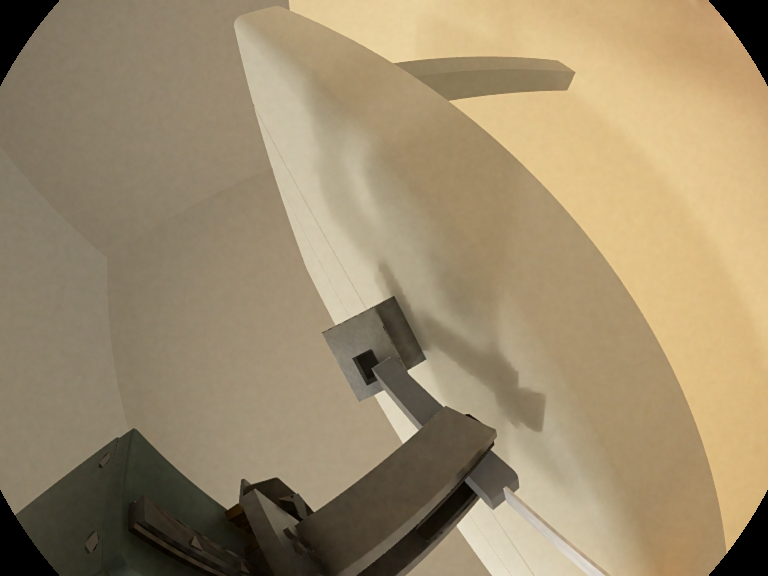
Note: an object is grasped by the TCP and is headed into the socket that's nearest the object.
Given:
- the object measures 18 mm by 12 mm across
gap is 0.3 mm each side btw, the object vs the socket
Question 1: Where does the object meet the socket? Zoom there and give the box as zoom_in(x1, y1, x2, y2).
zoom_in(320, 330, 450, 460)
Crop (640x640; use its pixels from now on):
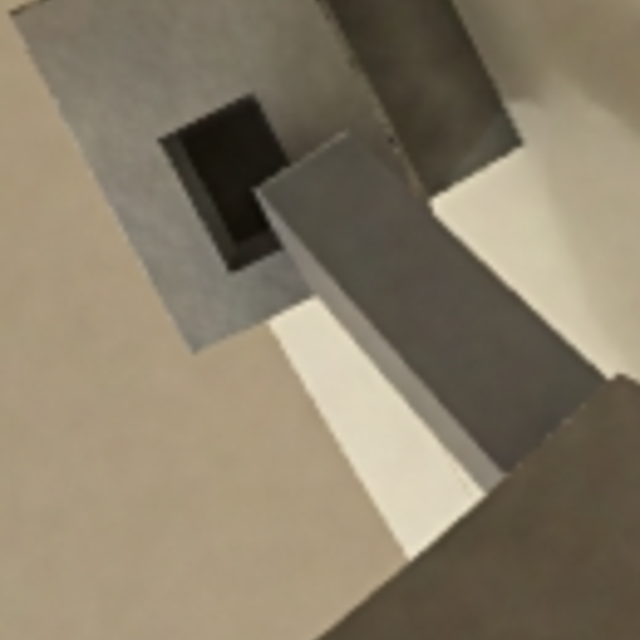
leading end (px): x=317, y=199
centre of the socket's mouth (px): x=241, y=184
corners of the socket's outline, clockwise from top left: x=157, y=139, x=253, y=92, x=325, y=229, x=230, y=274
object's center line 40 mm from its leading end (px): x=495, y=391
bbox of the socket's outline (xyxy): [157, 92, 325, 274]
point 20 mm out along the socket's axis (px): x=233, y=226
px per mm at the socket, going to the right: 8.5

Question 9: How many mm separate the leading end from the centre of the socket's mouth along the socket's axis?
Unclear when looking along the axis: probably 0 to 10 mm. A side view would settle it.
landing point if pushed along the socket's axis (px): x=316, y=189

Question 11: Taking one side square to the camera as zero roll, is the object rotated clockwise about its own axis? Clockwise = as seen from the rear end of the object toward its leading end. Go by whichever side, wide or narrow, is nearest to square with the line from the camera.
yes

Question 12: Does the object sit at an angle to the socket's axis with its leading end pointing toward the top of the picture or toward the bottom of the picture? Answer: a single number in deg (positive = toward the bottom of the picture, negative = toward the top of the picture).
-16

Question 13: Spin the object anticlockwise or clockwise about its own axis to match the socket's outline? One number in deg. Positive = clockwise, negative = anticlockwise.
+1
